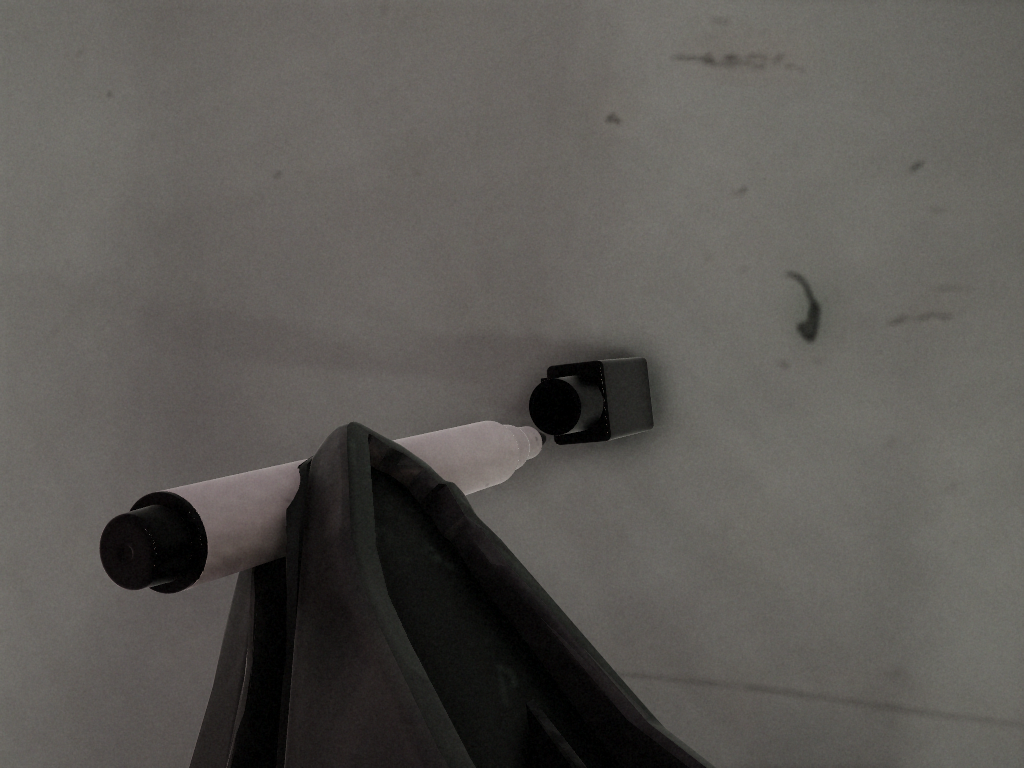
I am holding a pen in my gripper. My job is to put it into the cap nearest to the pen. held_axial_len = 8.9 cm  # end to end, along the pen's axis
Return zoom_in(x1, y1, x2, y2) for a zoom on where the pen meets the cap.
zoom_in(460, 310, 660, 510)
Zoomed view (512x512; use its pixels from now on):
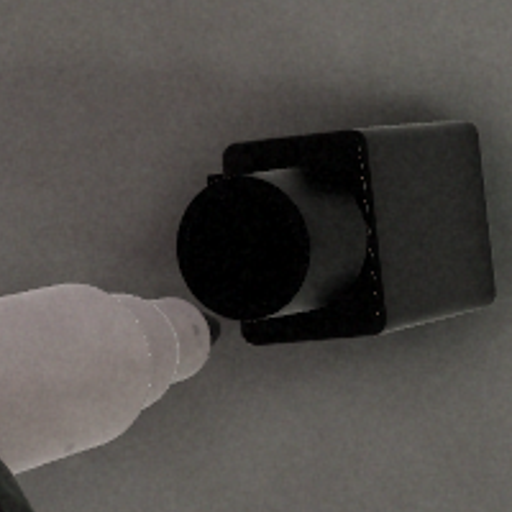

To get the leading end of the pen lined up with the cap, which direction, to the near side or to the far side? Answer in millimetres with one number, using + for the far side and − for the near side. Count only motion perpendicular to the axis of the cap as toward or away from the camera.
0

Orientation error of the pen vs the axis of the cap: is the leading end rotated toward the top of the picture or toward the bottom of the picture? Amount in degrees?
Up, 1 degree

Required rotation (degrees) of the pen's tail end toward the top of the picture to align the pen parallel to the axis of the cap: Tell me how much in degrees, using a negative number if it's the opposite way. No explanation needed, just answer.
1
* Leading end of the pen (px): (209, 328)
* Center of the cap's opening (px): (241, 248)
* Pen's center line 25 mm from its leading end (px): (20, 380)
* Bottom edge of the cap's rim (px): (252, 306)
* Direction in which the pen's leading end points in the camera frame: [0.42, -0.07, 0.90]
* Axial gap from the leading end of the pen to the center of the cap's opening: 8 mm
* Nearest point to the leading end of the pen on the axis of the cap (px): (191, 256)
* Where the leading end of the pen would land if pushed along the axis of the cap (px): (257, 317)
